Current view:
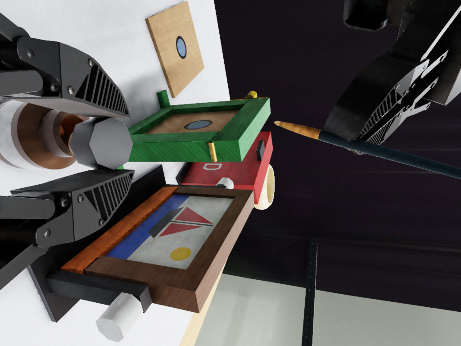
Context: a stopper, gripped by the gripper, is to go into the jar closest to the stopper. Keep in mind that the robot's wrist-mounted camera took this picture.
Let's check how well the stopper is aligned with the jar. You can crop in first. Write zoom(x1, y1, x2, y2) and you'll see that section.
zoom(0, 80, 150, 230)
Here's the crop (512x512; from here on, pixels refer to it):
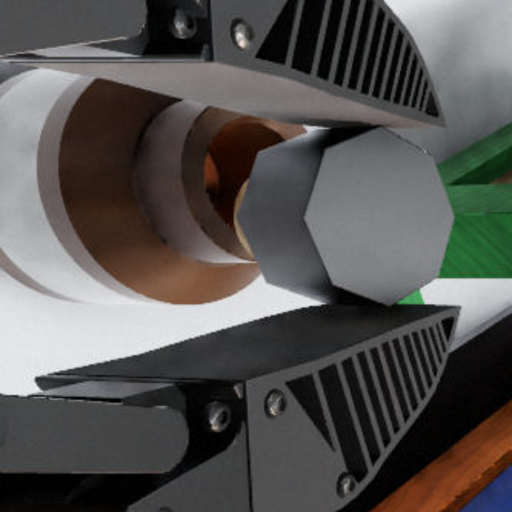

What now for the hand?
Tilt the stopper's rear end 8° away from the viewer, pivoting on its leading end. Shift the stopper 8 mm toward the top of the picture and 9 mm away from the viewer. Then guide it straight in.
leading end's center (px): (281, 218)
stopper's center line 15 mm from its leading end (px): (333, 217)
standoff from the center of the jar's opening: 14 mm
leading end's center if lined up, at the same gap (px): (313, 176)
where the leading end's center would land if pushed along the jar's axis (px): (226, 219)
